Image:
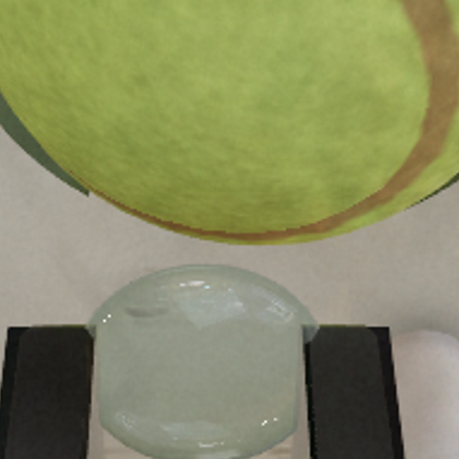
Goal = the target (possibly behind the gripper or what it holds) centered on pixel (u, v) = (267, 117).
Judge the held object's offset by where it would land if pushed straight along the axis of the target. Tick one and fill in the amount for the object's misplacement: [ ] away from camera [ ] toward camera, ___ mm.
Away from camera, 5.2 mm

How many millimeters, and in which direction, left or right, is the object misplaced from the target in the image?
6.0 mm, left

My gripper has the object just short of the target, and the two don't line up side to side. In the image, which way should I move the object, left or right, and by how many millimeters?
Right, 6.0 mm
